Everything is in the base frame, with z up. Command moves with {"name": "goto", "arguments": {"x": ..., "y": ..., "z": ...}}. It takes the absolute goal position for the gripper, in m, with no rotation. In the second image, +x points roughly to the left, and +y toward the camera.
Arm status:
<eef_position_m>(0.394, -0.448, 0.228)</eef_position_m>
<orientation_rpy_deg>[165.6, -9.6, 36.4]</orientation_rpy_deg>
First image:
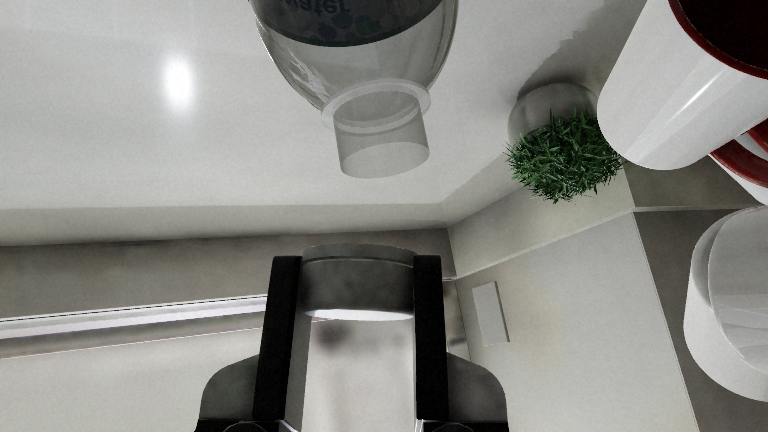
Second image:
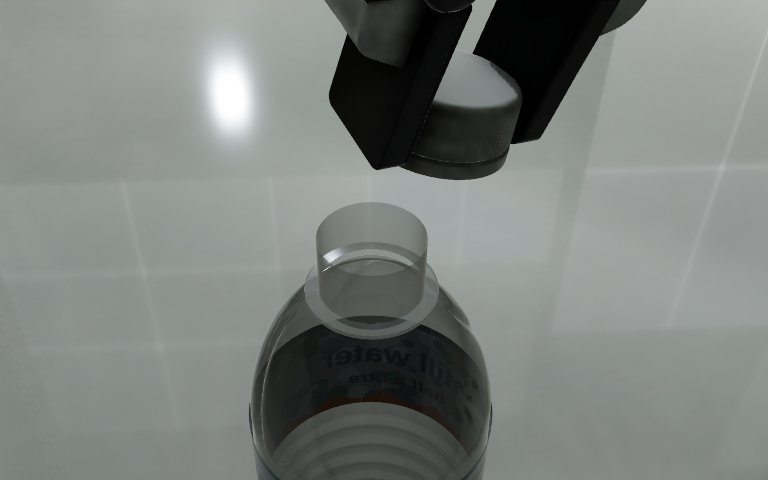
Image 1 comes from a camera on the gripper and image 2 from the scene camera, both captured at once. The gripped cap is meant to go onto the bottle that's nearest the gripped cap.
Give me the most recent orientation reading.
[165.6, -9.6, 36.4]
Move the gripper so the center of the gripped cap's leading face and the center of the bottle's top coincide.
{"name": "goto", "arguments": {"x": 0.407, "y": -0.448, "z": 0.186}}
